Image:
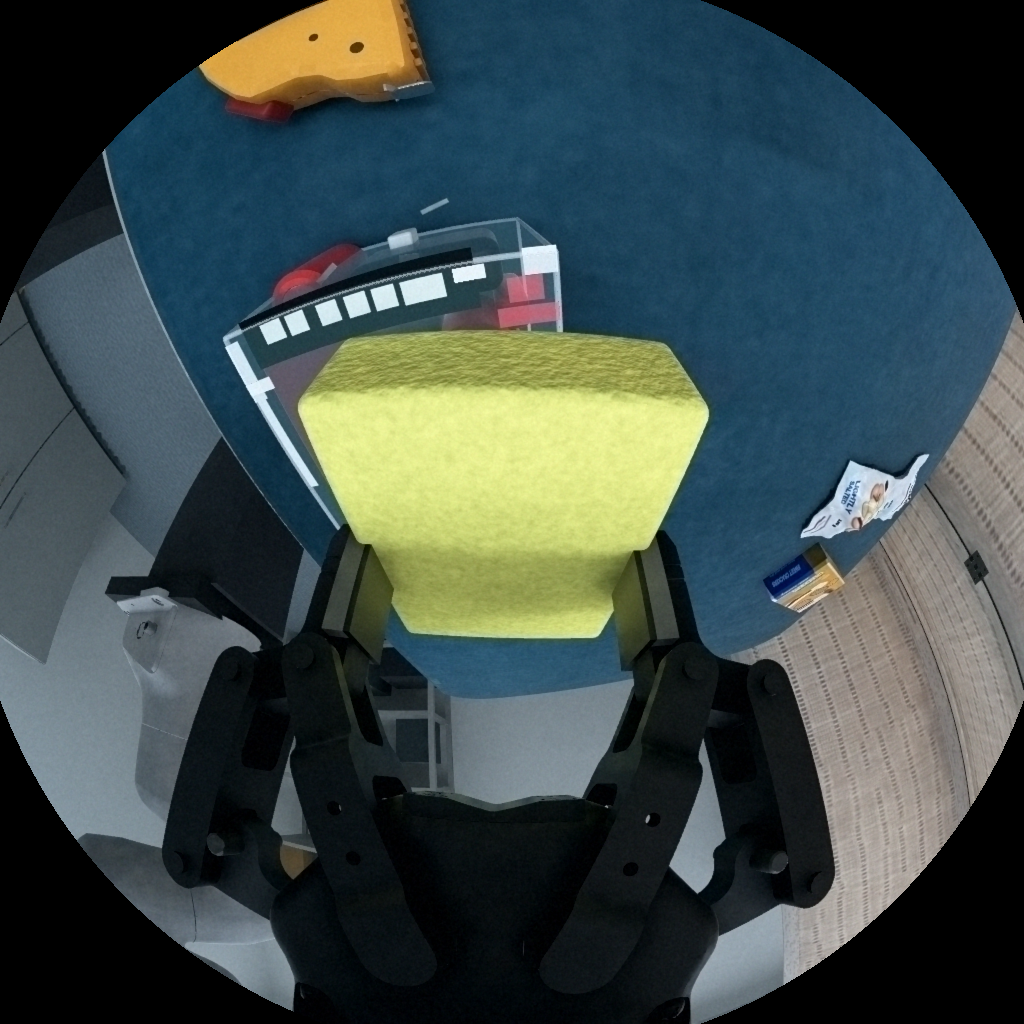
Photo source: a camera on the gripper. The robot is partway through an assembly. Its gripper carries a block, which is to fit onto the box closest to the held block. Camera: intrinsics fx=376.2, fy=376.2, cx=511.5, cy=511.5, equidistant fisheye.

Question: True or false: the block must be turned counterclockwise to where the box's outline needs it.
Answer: True
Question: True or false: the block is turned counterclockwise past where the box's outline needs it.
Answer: False
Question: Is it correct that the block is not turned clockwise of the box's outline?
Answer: No
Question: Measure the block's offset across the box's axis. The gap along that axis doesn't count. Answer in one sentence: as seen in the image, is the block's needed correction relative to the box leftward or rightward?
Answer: Its needed correction is leftward.
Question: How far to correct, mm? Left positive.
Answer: 23.1 mm
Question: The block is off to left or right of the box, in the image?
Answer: Right
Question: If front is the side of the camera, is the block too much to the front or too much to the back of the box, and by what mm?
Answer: Too much to the back, 8.4 mm.
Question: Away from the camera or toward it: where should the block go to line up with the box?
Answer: Toward it
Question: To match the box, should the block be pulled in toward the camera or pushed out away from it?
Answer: Pulled in
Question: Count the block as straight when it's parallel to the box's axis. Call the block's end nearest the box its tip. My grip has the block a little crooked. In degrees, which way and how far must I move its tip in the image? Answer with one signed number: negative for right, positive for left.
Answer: 6°
